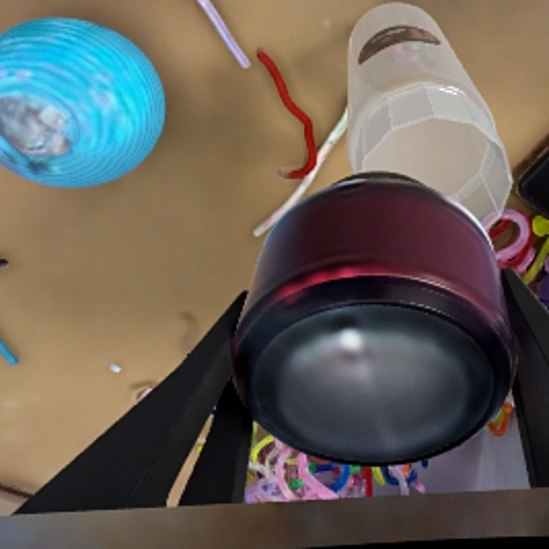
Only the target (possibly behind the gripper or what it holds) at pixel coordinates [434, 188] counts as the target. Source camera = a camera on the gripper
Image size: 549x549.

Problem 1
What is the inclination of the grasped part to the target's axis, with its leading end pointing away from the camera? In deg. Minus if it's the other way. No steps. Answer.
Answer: -2
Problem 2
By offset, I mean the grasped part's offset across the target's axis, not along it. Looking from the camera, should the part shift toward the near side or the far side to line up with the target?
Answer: Far side
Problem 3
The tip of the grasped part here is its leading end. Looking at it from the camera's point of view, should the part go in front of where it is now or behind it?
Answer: behind
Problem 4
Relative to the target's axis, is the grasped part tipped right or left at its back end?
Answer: left
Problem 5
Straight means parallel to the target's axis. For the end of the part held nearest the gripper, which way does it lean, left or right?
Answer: left
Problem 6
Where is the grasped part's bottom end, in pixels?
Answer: (380,227)
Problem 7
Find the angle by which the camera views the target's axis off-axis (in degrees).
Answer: 30 degrees
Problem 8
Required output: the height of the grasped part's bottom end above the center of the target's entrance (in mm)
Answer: 32.5 mm
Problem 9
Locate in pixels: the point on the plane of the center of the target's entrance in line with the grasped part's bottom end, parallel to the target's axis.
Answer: (375,182)
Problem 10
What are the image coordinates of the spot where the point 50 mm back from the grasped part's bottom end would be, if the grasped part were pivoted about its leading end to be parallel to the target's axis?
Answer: (389,335)
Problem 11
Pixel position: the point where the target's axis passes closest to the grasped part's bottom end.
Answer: (448,234)
